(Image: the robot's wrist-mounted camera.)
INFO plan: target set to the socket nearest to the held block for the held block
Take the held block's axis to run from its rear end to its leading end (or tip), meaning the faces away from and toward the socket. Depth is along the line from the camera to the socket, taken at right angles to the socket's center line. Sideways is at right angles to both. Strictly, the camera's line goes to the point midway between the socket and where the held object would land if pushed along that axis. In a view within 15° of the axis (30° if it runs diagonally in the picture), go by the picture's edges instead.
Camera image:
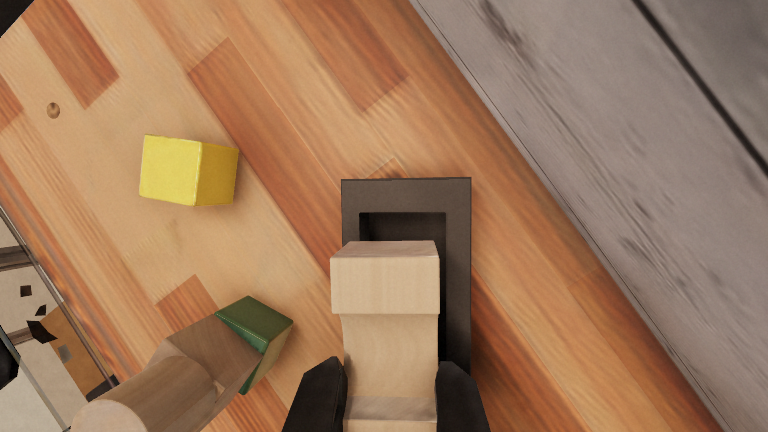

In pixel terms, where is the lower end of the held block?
(393, 327)
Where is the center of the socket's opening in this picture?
(402, 296)
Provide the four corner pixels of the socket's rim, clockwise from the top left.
(359, 212), (446, 212), (446, 381), (361, 375)
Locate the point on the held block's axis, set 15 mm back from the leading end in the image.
(390, 345)
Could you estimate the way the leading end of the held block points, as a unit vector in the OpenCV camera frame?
[0.09, -0.08, 0.99]
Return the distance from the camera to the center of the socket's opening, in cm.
14.7 cm
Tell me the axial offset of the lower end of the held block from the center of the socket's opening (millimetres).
13.7
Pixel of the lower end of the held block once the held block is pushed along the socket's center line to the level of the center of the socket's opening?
(398, 314)
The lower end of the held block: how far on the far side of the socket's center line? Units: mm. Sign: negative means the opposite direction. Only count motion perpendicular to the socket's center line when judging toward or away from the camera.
+7.0
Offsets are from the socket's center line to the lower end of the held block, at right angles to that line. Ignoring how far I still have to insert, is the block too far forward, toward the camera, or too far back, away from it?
It's too far back.
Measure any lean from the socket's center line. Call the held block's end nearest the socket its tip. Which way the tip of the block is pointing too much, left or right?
It points too much to the left.
